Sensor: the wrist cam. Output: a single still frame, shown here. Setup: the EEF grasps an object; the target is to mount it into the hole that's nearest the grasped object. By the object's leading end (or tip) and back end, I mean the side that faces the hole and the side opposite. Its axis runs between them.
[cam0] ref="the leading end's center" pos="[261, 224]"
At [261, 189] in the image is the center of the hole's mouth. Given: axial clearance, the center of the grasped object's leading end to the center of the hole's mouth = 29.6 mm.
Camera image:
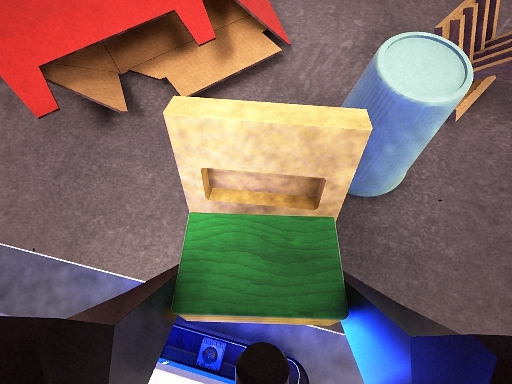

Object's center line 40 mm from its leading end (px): [259, 305]
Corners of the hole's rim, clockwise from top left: [200, 167], [326, 178], [317, 210], [205, 199]
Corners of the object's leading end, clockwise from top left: [188, 210], [335, 215], [323, 236], [197, 232]
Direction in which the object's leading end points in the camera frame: [0.03, -0.84, 0.54]
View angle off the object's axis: 64.1 degrees
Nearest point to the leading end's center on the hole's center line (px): [256, 229]
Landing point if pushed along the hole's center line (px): [265, 185]
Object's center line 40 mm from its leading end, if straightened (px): [252, 300]

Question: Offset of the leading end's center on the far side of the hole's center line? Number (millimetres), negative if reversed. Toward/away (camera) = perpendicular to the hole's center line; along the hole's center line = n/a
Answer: -4.5

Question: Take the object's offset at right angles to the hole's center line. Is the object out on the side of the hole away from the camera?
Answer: No

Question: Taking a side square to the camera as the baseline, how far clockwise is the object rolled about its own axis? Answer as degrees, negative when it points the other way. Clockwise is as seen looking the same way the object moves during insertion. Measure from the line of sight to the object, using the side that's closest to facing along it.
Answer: 1.2

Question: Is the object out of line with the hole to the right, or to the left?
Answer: right

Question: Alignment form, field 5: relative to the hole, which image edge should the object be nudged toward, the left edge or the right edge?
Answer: Left edge

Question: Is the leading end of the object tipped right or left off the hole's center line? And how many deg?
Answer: Left, 5.0 degrees

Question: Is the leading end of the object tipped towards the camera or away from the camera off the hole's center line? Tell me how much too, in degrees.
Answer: Towards, 9.9 degrees
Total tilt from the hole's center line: 11.1 degrees
